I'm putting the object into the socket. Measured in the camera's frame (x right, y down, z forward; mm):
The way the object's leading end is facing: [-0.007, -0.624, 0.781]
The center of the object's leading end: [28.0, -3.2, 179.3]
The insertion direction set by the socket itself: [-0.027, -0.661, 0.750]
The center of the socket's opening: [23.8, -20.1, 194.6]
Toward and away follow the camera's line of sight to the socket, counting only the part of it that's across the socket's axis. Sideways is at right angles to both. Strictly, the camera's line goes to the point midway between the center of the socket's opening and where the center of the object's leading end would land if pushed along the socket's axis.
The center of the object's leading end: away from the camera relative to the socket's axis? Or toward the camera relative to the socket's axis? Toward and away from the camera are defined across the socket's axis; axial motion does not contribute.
away

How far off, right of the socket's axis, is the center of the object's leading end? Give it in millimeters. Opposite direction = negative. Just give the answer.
2.8

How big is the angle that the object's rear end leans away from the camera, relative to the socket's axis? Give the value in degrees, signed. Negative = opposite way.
-3
